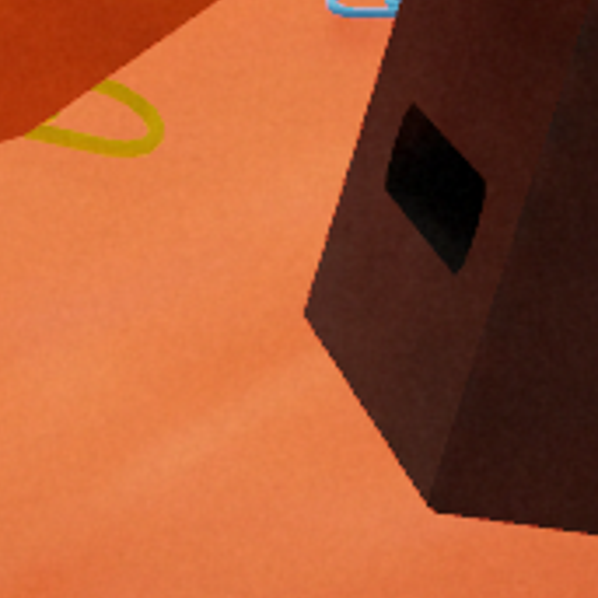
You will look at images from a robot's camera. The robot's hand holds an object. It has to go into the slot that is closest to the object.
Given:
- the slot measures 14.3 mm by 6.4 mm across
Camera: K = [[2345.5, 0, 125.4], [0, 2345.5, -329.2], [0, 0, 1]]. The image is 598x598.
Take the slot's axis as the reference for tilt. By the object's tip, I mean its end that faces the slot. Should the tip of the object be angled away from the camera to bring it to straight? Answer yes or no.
yes
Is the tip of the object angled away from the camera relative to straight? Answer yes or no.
no
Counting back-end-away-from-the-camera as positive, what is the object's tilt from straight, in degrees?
3 degrees
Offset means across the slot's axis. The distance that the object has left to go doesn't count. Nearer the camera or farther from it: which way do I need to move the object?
Nearer the camera.
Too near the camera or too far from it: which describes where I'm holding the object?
Too far from it.
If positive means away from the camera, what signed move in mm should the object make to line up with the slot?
-8 mm
